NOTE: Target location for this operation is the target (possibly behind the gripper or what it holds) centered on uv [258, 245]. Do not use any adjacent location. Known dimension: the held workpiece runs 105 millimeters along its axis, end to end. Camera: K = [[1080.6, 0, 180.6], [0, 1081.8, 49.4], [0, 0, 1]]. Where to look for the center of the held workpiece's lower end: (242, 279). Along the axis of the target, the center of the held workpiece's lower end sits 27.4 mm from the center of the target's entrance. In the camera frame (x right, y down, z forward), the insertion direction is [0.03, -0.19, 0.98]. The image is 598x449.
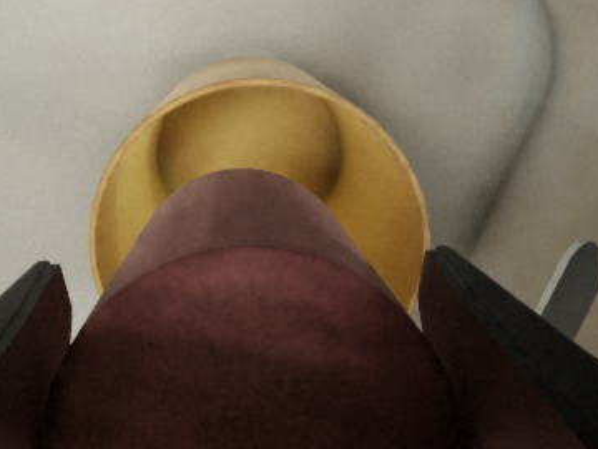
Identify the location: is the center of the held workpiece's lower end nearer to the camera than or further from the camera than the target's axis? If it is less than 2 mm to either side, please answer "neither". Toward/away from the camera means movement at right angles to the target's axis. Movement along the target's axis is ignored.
Nearer
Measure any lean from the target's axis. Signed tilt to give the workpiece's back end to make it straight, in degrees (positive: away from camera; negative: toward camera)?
+12.5°
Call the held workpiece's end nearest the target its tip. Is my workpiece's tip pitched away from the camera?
Yes.
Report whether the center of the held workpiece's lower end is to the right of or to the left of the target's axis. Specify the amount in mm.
3.8 mm left
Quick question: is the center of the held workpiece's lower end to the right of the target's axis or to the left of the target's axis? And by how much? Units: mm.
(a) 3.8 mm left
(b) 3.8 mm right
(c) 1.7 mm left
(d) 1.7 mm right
a
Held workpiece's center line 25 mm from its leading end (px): (243, 304)
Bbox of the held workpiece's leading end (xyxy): [132, 167, 354, 391]
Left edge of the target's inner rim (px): (95, 257)
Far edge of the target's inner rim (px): (270, 396)
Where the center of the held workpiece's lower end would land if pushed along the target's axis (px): (240, 230)
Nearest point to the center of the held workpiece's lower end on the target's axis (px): (263, 295)
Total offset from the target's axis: 5.4 mm
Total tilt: 12.5 deg
